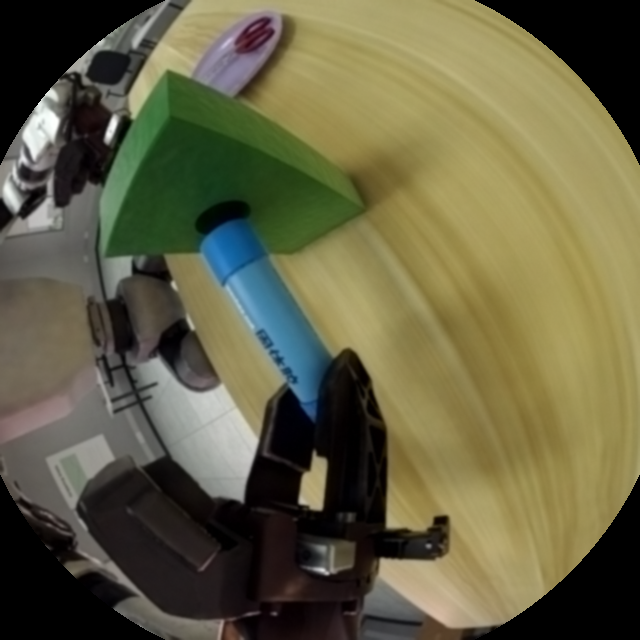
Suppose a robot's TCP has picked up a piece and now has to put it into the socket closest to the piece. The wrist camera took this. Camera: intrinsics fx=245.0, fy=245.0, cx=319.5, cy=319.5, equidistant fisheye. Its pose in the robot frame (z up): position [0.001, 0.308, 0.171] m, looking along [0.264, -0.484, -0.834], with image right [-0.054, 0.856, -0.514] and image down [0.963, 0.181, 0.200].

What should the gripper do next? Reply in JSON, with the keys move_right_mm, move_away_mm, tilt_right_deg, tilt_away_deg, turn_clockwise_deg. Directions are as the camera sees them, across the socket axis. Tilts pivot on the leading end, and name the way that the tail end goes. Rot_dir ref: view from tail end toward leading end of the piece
{"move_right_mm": 1.9, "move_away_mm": -3.4, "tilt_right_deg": -12, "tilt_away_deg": -3, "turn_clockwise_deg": 0}
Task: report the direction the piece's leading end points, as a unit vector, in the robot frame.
[-0.80, -0.57, 0.19]
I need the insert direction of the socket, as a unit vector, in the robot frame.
[-0.87, -0.49, 0.00]
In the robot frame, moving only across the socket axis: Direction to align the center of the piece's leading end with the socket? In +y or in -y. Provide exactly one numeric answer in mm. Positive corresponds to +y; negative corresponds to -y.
3.3
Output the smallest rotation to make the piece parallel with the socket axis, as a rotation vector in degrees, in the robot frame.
[5, -9, -6]
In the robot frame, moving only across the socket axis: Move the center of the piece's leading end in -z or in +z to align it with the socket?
+z
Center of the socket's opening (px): x=223, y=218
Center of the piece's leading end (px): x=224, y=236
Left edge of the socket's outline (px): x=195, y=229
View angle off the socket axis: 59°
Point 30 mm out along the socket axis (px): x=241, y=275
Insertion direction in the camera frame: [-0.37, -0.93, 0.01]
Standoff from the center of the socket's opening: 7.5 mm
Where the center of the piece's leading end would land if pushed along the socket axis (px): x=220, y=223
